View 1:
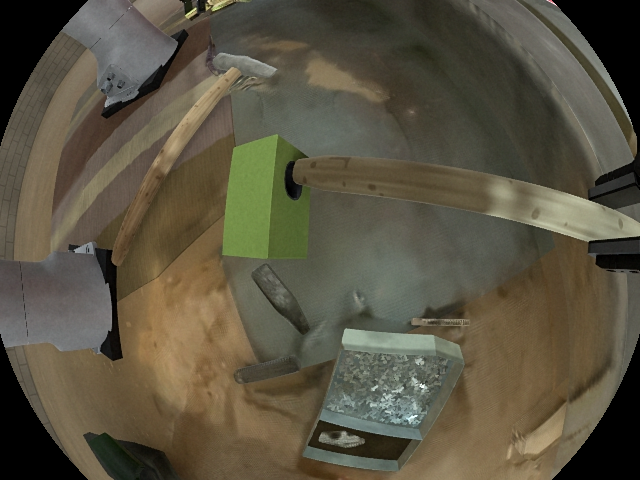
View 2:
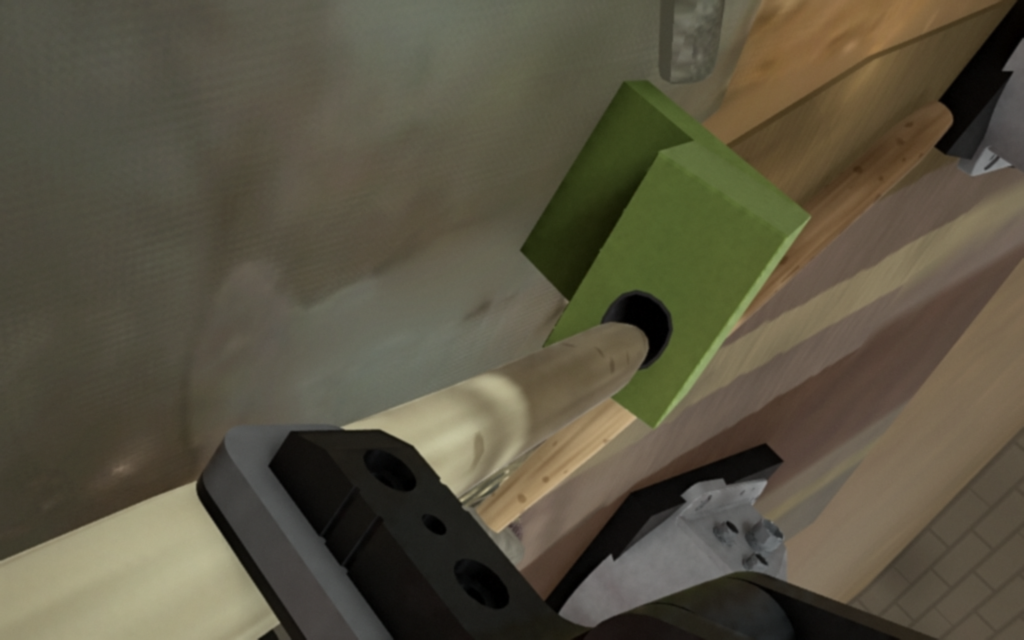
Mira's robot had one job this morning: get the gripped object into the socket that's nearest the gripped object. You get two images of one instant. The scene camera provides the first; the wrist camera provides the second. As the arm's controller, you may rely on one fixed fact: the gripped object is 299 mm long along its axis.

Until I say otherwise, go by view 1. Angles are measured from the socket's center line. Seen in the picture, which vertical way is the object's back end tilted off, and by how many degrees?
Down, 9°
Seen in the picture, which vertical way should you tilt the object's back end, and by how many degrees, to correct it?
Up, 9°
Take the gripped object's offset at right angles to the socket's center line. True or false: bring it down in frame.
True
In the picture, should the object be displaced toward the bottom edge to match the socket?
Yes
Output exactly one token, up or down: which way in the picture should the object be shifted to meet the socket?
down
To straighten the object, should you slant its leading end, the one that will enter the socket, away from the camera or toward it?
toward
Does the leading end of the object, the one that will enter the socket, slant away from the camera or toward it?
away
